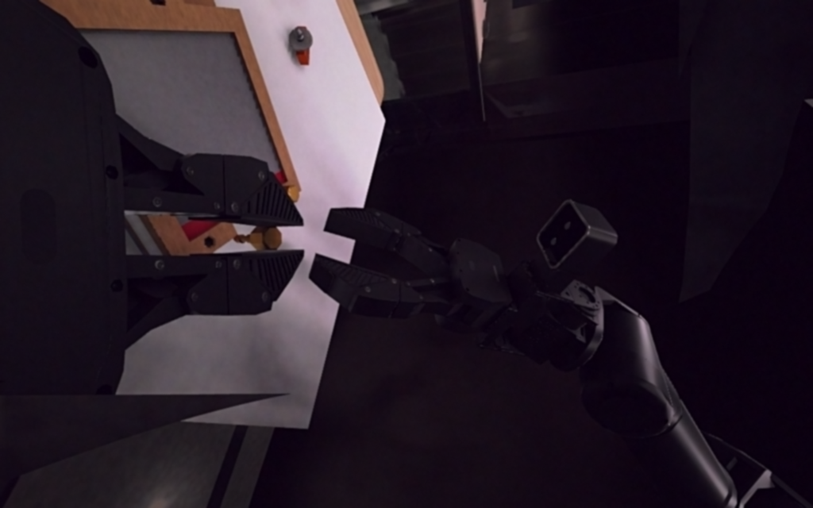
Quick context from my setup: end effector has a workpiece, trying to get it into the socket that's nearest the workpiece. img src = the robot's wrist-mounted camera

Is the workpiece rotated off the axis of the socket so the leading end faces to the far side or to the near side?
far side
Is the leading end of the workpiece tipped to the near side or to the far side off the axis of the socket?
far side
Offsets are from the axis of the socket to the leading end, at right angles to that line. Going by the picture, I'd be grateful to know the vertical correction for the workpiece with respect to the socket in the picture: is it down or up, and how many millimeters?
Down, 2 mm
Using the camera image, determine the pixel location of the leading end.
(234, 239)
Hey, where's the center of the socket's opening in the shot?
(210, 242)
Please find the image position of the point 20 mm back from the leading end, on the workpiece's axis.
(255, 238)
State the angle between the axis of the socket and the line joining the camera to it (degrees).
41
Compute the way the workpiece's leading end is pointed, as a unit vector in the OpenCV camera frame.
[-0.89, 0.00, 0.45]
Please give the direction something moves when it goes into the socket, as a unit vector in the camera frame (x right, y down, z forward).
[-0.95, 0.00, 0.32]
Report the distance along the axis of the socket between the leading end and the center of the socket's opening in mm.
22 mm
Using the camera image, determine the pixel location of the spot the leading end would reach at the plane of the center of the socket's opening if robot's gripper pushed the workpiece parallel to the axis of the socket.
(209, 239)
